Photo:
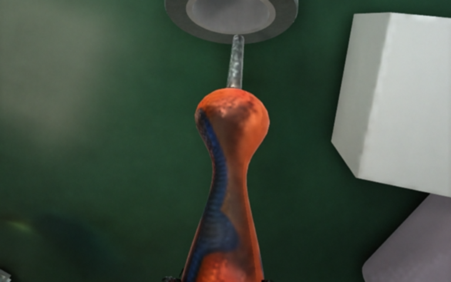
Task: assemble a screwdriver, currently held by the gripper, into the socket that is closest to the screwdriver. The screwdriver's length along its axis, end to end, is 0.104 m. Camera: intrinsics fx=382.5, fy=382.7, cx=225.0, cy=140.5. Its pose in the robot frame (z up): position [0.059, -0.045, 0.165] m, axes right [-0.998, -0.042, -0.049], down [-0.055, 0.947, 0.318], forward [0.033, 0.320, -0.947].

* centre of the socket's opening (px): (230, 13)
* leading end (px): (238, 36)
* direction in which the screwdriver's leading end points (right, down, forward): [0.07, -0.98, 0.21]
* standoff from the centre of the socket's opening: 6.1 mm
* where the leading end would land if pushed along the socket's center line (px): (239, 17)
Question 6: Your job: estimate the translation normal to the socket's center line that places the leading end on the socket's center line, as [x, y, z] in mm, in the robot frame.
[2.6, -0.9, 1.5]
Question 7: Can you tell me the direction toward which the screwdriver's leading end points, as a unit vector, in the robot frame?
[-0.01, -0.86, -0.51]
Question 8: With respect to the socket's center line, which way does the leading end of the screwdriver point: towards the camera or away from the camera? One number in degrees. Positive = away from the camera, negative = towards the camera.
-1
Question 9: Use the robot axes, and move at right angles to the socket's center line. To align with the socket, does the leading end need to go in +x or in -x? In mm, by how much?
2.6 mm +x
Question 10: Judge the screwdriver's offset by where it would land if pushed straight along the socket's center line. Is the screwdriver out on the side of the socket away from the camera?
Yes
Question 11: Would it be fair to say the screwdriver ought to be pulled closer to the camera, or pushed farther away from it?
pulled
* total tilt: 1°
